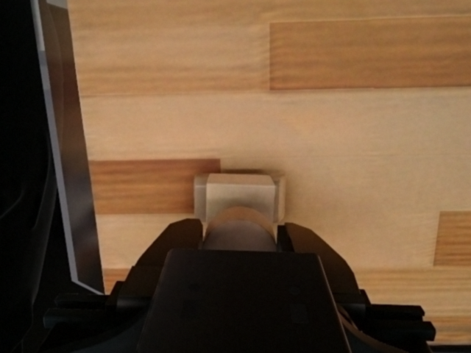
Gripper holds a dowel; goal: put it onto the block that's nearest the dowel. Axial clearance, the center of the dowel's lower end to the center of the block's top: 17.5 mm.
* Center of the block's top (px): [239, 217]
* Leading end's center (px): [239, 239]
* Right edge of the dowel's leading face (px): [274, 240]
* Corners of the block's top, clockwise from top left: [205, 182], [276, 185], [272, 249], [205, 247]
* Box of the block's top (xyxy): [205, 182, 276, 249]
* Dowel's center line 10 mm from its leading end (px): [239, 250]
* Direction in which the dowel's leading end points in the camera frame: [0.01, -0.24, 0.97]
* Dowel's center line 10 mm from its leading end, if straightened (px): [239, 251]
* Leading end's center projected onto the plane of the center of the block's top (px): [240, 221]

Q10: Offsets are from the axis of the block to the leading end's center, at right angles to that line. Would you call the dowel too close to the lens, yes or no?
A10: No

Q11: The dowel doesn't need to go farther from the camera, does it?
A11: No, it doesn't.

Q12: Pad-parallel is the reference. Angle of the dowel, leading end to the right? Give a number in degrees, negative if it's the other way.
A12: 0.0
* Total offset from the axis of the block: 2.2 mm
